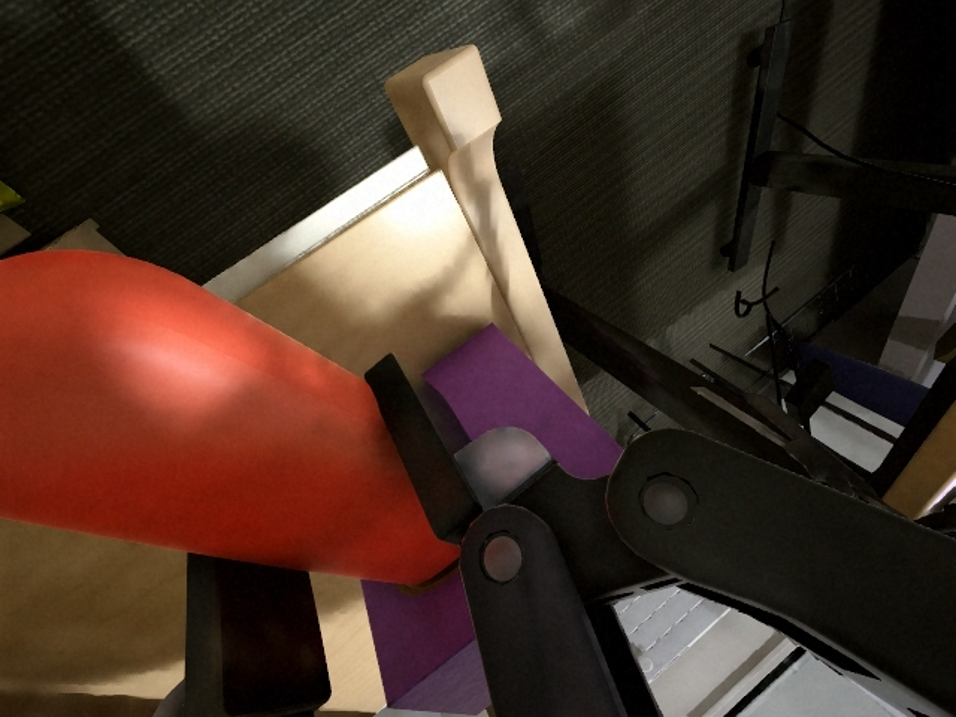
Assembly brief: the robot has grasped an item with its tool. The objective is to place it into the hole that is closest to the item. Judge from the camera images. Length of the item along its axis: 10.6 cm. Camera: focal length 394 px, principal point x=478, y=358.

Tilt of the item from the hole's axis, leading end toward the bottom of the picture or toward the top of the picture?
Up
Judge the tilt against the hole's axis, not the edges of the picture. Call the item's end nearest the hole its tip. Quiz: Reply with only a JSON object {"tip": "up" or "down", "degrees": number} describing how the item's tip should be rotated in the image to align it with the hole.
{"tip": "down", "degrees": 8}
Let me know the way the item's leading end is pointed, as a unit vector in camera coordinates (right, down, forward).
[0.42, 0.49, 0.76]
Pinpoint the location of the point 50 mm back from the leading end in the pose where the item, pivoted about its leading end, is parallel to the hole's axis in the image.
x=342, y=439
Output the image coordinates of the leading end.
x=450, y=522
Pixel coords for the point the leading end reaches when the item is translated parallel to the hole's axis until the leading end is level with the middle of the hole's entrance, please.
x=456, y=526
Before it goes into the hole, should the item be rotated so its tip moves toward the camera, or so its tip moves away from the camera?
It should be rotated so its tip moves toward the camera.
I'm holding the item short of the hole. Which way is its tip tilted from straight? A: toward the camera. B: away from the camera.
B
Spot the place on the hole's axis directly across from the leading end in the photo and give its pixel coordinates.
x=451, y=520
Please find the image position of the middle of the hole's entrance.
x=457, y=525
